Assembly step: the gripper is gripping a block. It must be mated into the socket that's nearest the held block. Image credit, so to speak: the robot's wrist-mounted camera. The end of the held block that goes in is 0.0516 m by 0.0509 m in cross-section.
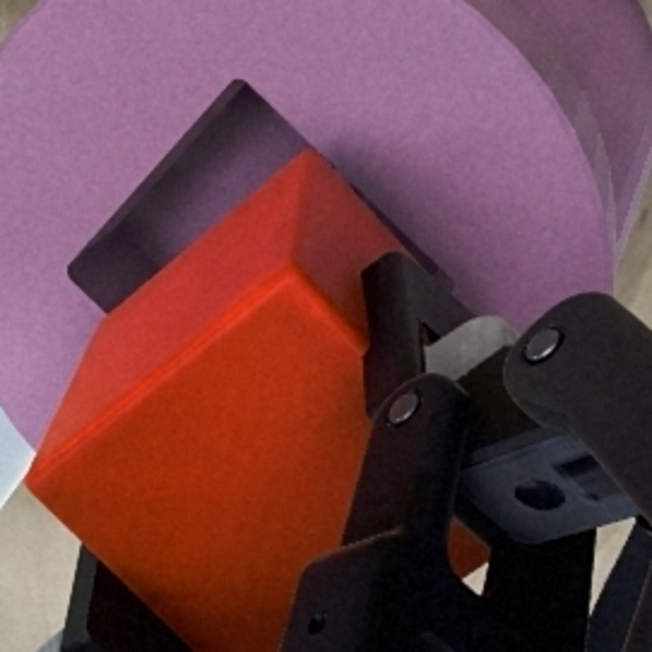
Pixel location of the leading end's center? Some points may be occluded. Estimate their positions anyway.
(298, 338)

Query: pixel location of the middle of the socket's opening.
(251, 277)

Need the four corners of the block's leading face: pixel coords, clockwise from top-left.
(96, 322), (311, 142), (507, 356), (286, 516)

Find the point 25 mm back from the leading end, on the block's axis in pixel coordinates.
(288, 407)

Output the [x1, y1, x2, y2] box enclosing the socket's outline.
[62, 74, 460, 463]

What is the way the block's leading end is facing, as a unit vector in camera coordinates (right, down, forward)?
[0.11, -0.32, 0.94]

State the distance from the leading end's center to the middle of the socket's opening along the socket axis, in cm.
0.76 cm

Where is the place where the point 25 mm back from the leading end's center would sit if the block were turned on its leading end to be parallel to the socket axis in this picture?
(259, 401)

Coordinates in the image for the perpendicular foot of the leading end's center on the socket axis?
(239, 293)

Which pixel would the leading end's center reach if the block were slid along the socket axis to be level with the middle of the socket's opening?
(308, 322)

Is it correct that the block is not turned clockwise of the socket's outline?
No

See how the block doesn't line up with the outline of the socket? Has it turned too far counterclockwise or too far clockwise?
clockwise

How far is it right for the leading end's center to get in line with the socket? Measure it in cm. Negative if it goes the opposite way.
-1.09

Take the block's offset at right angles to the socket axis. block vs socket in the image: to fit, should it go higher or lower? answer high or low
high

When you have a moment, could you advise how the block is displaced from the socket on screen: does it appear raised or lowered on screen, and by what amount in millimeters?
Lowered, 7.3 mm

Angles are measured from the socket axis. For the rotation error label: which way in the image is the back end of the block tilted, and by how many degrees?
Right, 11°

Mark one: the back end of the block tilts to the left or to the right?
right
